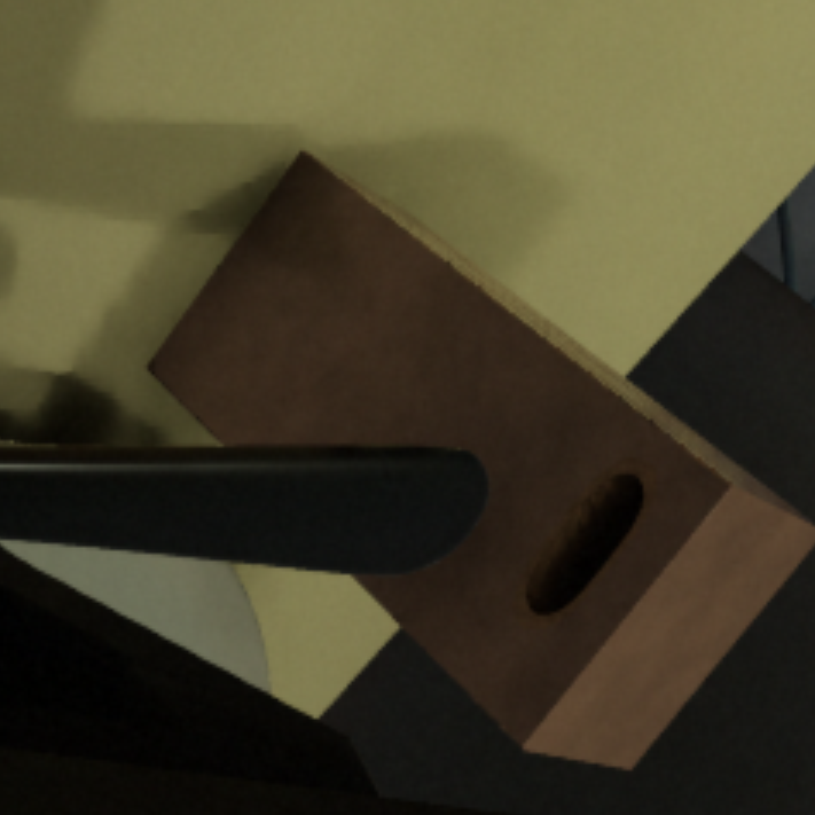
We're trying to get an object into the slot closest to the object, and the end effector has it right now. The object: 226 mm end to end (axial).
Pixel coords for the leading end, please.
[478, 514]
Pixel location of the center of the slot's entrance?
[584, 544]
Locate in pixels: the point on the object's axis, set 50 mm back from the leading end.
[186, 503]
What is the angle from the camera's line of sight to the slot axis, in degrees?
25.8°
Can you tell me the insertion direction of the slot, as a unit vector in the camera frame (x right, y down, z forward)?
[0.64, 0.29, 0.71]
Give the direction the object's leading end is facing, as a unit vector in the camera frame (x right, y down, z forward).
[0.83, 0.12, 0.55]
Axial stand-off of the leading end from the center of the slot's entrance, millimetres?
25 mm
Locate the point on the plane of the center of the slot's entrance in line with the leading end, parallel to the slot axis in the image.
[559, 545]
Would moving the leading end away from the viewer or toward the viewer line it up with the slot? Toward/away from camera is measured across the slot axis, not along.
Toward
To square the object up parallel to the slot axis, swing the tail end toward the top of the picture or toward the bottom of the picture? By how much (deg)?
Up, 12.7°
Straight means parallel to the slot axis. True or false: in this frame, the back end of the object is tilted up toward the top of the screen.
False
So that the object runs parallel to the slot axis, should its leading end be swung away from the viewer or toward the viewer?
Away
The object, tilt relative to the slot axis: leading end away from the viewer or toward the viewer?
Toward
